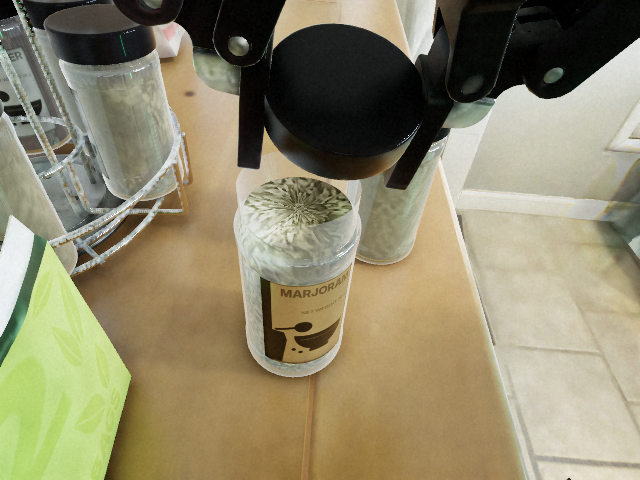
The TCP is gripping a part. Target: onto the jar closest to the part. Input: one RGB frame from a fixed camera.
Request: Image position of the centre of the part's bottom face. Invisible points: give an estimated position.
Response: [338, 114]

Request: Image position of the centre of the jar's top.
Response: [298, 209]

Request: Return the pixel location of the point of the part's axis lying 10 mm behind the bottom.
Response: [345, 90]

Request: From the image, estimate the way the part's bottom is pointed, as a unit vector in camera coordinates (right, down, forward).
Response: [-0.16, 0.37, 0.92]

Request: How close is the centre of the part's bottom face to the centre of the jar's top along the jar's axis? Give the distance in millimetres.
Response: 32.2 mm

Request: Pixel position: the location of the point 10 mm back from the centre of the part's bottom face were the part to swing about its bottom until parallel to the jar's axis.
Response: [341, 80]

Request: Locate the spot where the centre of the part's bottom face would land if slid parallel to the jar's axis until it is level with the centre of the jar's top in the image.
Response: [329, 200]

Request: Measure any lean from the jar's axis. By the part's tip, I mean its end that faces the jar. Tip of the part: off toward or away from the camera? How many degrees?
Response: Away, 23.5°

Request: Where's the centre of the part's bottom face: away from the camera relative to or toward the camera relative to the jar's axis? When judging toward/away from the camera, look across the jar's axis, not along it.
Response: away

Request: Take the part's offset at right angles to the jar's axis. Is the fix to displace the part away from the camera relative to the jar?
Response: No

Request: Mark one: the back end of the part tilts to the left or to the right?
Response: right

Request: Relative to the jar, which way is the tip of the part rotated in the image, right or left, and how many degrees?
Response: Left, 6.5 degrees
